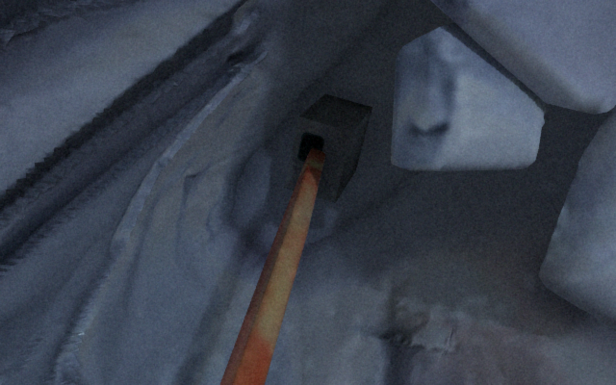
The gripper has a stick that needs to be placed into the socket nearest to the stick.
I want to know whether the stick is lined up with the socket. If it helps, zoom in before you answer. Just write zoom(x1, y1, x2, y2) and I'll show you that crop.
zoom(270, 100, 370, 200)
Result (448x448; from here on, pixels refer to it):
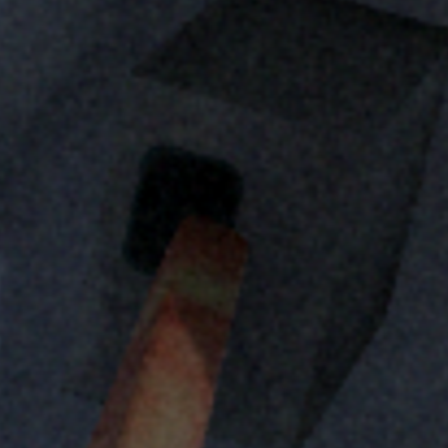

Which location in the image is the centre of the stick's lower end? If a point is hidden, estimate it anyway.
(209, 244)

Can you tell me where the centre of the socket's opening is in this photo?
(182, 217)

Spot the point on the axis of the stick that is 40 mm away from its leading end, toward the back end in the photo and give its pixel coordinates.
(153, 414)

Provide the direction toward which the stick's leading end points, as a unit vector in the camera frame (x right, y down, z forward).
[0.13, -0.40, 0.91]

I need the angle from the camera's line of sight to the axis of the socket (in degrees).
22°

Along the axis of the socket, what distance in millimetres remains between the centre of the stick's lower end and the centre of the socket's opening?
3.4 mm

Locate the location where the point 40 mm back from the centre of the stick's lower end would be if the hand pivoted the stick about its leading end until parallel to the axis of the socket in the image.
(89, 380)

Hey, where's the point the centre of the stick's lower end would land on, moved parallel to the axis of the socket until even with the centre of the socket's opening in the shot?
(218, 234)

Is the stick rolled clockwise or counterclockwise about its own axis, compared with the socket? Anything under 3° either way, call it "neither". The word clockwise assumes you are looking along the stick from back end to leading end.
clockwise

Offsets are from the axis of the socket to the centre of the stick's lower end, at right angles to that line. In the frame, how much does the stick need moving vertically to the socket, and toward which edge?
1.4 mm, toward the top edge

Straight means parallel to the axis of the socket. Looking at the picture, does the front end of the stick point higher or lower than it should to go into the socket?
higher

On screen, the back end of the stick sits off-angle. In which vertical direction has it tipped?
Down

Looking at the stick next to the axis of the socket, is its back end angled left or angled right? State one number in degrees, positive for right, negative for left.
8
